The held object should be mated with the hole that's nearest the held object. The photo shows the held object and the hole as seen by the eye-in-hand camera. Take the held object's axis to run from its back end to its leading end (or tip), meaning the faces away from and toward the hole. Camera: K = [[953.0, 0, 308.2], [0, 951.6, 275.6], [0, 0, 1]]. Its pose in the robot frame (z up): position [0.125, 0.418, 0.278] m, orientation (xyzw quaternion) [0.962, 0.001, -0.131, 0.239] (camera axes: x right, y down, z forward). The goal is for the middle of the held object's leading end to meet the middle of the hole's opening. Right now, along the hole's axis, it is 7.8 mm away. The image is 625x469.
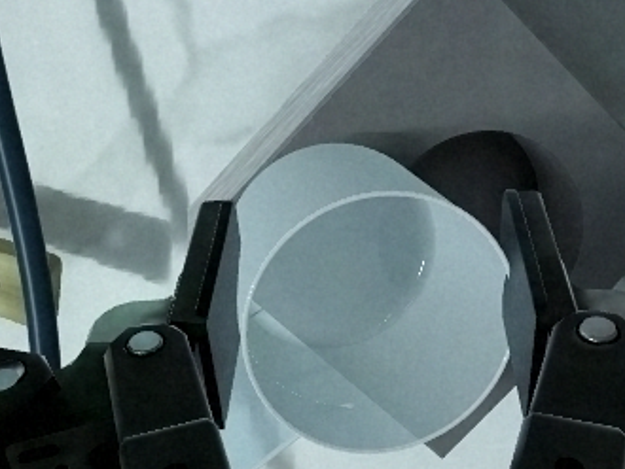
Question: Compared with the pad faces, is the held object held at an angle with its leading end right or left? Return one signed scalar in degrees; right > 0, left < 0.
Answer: -13

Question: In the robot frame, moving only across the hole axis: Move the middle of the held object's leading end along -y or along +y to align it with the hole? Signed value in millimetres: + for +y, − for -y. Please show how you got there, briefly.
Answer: Move right ≈ 35.9 mm, along [0.93, -0.08, -0.37]
Move toward the bottom of the picture ≈ 1.0 mm, along [-0.01, -0.98, 0.19]
y: 35.9 × -0.08 + 1.0 × -0.98 = -3.9 mm
Final answer: -3.9

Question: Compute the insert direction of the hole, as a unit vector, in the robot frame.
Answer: [-0.38, -0.18, -0.91]

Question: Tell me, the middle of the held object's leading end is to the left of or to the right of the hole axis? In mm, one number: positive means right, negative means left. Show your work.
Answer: Leading end at [329, 245], hole at [482, 235]
Gap along the axis ≈ 7.8 mm
Pushed straight in, it lands at [324, 236]
Its miss has a component of 157.6 px left
Scale that way ≈ 4.39 px/mm
Offset = 157.6 / 4.39 = 35.9 mm
Final answer: -35.9

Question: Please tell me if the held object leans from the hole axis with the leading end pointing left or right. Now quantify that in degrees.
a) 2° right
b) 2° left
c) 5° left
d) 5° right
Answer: b

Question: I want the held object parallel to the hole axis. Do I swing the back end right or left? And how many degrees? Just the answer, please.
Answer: Left, 2°

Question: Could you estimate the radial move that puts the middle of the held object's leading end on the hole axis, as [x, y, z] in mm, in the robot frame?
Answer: [33.2, -4.0, -13.0]

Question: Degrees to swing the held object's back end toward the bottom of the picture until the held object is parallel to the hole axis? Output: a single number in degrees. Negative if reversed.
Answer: -2

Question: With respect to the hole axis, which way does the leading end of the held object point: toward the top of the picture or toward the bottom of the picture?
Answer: Up

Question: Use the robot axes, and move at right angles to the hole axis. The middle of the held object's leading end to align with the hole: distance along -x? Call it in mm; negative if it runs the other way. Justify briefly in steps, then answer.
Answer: Move right ≈ 35.9 mm, along [0.93, -0.08, -0.37]
Move toward the bottom of the picture ≈ 1.0 mm, along [-0.01, -0.98, 0.19]
x: 35.9 × 0.93 + 1.0 × -0.01 = 33.4 mm
Final answer: -33.4

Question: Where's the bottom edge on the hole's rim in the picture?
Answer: [476, 334]

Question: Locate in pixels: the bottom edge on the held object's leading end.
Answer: [328, 341]

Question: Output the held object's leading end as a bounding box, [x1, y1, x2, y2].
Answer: [226, 143, 430, 341]

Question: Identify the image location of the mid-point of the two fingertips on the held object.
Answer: [368, 232]

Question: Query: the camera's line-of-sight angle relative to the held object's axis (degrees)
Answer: 20°

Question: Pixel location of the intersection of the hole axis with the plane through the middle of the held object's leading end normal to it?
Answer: [492, 244]

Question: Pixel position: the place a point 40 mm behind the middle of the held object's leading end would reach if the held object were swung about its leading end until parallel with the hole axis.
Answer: [363, 304]

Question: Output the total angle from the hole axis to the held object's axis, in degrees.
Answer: 3°
